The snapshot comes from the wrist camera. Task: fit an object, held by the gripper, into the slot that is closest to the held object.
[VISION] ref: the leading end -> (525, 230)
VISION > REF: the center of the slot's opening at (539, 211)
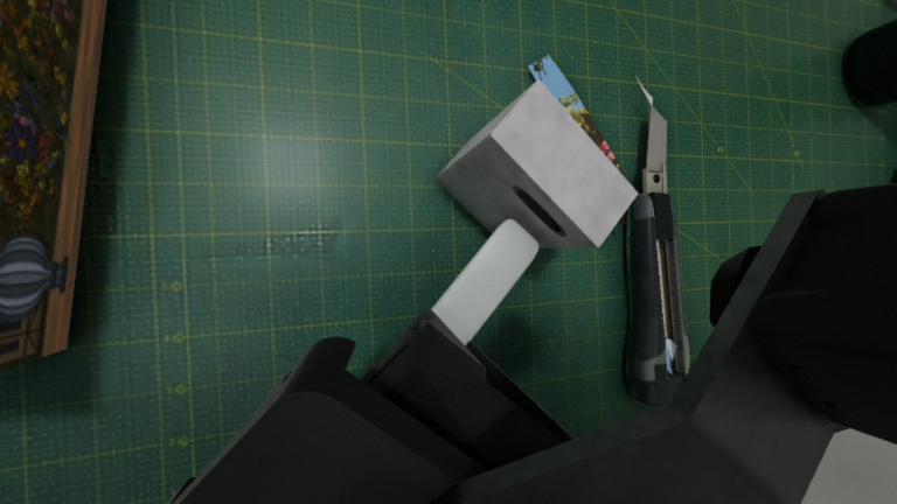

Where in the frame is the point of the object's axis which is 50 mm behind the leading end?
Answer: (459, 313)

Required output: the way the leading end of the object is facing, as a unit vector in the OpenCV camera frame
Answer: [0.63, -0.77, 0.12]

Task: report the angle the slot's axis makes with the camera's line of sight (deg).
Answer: 65°

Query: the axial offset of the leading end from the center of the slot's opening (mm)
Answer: 5 mm

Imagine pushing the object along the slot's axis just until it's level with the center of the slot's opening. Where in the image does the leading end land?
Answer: (531, 223)

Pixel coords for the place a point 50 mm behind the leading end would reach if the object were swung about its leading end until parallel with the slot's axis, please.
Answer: (460, 313)

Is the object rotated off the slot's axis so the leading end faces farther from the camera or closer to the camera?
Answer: Closer

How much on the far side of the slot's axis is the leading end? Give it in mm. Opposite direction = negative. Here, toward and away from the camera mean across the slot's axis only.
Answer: 15

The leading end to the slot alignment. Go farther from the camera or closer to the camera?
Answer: Closer

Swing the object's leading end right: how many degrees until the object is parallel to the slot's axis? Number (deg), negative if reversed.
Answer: 0
